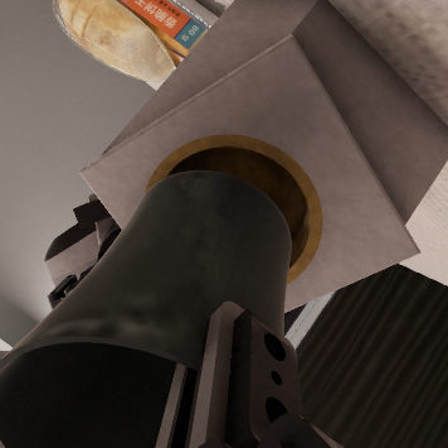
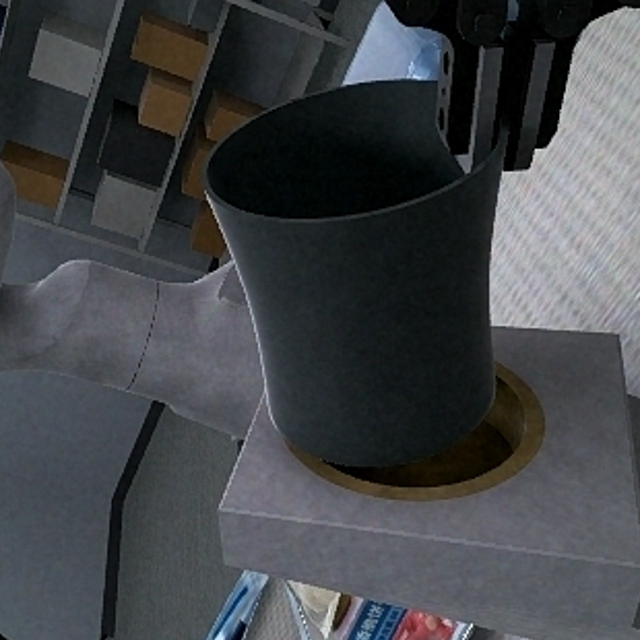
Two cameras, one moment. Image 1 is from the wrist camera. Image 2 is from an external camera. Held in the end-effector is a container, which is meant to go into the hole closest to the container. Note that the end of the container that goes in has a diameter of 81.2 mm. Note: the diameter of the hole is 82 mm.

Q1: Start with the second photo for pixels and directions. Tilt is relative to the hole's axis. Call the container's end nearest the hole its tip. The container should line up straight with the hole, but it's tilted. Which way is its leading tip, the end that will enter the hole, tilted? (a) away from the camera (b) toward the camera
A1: a
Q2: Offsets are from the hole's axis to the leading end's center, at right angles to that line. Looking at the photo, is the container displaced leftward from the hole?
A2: Yes
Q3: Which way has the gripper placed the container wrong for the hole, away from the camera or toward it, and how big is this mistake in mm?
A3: Away from the camera, 1.1 mm.
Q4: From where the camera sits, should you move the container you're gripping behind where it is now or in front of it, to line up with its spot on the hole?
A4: In front
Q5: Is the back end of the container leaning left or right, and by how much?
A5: Left, 6°
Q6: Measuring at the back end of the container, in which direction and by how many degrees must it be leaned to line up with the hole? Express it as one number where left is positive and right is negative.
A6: -6°
